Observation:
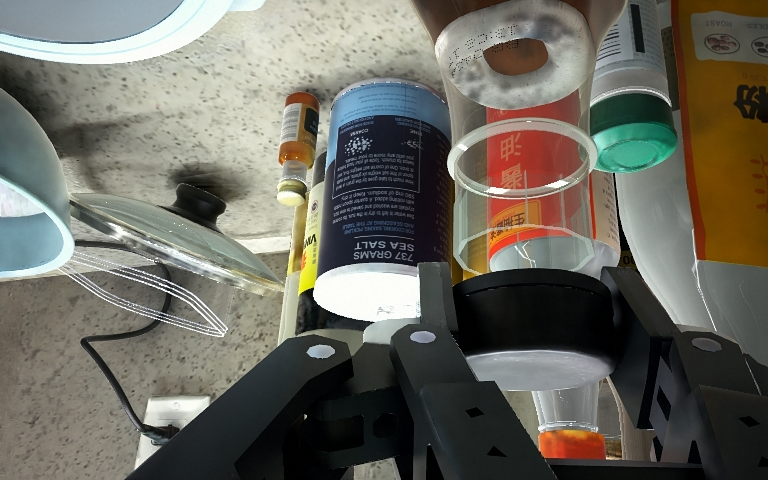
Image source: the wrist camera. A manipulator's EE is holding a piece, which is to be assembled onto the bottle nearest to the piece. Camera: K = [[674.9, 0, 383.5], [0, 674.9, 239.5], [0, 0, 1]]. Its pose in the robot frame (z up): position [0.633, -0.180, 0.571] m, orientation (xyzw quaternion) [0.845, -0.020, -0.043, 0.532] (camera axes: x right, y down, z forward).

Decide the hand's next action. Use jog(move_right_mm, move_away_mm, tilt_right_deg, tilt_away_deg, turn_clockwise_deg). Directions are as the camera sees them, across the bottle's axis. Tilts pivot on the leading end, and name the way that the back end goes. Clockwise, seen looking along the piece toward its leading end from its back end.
jog(-0.1, 0.1, -1, 0, 0)

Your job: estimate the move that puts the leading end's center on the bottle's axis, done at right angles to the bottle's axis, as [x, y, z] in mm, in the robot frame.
[-0.1, -0.1, 0.0]

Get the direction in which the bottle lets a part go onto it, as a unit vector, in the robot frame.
[0.00, 0.00, -1.00]

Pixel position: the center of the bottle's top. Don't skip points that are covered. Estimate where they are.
(523, 255)

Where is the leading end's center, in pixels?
(525, 299)

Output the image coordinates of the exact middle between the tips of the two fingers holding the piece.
(520, 300)

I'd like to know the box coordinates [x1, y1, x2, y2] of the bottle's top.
[453, 224, 594, 281]

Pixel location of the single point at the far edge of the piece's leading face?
(526, 326)

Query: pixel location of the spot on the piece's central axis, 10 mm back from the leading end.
(527, 338)

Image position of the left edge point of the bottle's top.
(453, 257)

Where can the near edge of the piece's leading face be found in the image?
(523, 265)

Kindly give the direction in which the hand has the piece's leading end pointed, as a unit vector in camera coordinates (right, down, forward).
[0.04, -0.90, 0.44]

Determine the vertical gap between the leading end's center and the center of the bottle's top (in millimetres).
12 mm

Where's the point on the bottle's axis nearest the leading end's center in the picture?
(524, 299)

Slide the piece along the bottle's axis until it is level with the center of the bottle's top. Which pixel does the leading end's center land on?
(523, 255)
